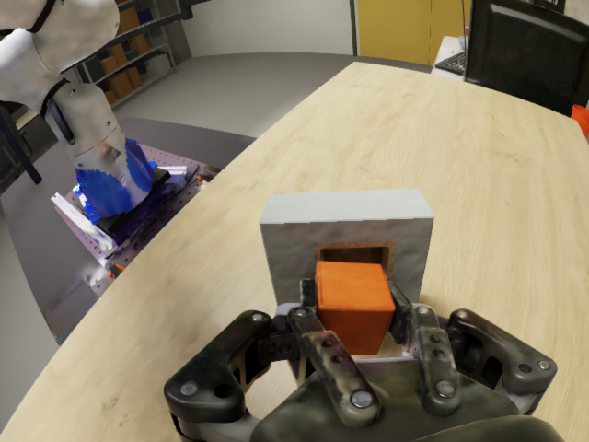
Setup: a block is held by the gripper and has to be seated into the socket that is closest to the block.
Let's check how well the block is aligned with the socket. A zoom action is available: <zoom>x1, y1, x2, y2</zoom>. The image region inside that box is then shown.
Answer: <zoom>270, 210, 440, 380</zoom>
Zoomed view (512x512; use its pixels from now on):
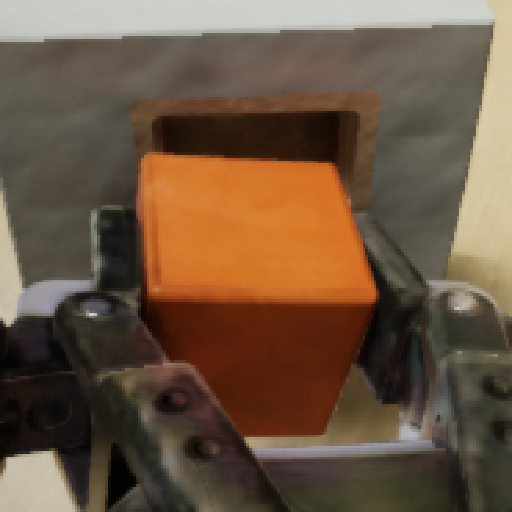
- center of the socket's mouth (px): (255, 192)
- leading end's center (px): (226, 230)
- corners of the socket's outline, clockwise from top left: (151, 116), (360, 109), (344, 257), (162, 262)
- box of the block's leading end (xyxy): [124, 148, 337, 299]
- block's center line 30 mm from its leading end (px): (241, 337)
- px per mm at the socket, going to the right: 4.6
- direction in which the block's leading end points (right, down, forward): [0.04, -0.48, 0.88]
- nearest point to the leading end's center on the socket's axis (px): (257, 228)
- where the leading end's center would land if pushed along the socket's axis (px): (225, 194)
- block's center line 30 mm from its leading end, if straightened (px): (227, 343)
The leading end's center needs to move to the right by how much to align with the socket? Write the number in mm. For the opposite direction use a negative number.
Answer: 6.5
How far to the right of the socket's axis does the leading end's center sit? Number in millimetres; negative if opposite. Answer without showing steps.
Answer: -6.5
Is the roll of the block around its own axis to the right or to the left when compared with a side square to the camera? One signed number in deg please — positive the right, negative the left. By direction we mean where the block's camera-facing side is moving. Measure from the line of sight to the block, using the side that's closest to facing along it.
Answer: 15
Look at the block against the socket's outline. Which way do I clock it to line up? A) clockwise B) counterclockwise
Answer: B
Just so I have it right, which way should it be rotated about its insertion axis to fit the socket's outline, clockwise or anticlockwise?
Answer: Anticlockwise
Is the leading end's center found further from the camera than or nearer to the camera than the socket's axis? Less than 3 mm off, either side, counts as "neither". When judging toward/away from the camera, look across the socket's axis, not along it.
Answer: neither
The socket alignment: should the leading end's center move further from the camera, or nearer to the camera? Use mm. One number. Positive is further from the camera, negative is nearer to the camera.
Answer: 0.0
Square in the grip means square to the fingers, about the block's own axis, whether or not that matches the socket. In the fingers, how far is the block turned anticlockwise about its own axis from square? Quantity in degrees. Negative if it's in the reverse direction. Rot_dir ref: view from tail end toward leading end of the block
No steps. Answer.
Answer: -1
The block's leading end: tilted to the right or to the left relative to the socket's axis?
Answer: left
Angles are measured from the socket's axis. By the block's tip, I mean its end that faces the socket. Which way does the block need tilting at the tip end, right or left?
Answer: Right
